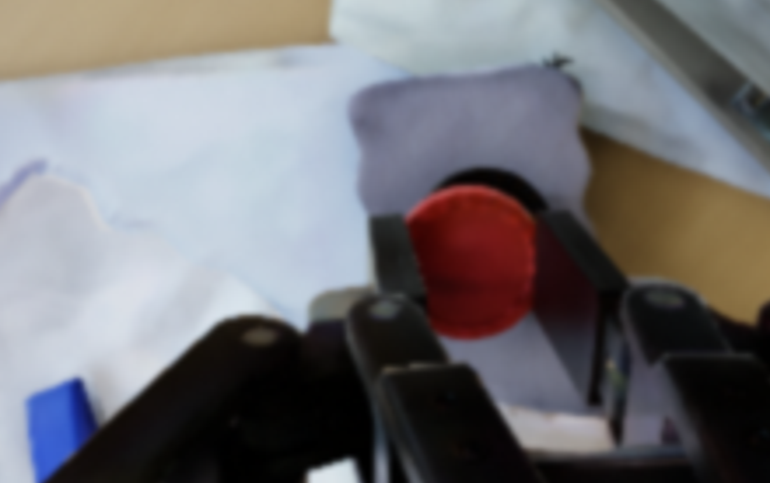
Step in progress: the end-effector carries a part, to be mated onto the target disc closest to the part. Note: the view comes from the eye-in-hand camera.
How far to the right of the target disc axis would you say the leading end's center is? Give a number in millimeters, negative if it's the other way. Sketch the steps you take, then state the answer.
Leading end at (467, 258), target disc at (485, 235)
Gap along the axis ≈ 19.0 mm
Pushed straight on, it lands at (461, 253)
Its miss has a component of 24.5 px left
Scale that way ≈ 4.39 px/mm
Offset = 24.5 / 4.39 = 5.6 mm
Final answer: -5.6

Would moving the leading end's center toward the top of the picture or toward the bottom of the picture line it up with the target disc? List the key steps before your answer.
Leading end at (467, 258), target disc at (485, 235)
Gap along the axis ≈ 19.0 mm
Pushed straight on, it lands at (461, 253)
Its miss has a component of 17.3 px toward the bottom of the picture
Scale that way ≈ 4.35 px/mm
Offset = 17.3 / 4.35 = 4.0 mm
Final answer: Up

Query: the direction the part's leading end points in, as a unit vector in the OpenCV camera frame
[-0.06, -0.24, 0.97]

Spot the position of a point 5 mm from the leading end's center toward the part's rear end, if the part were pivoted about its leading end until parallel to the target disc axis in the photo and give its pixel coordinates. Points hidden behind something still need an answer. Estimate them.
(469, 260)

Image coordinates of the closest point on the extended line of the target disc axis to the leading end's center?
(495, 239)
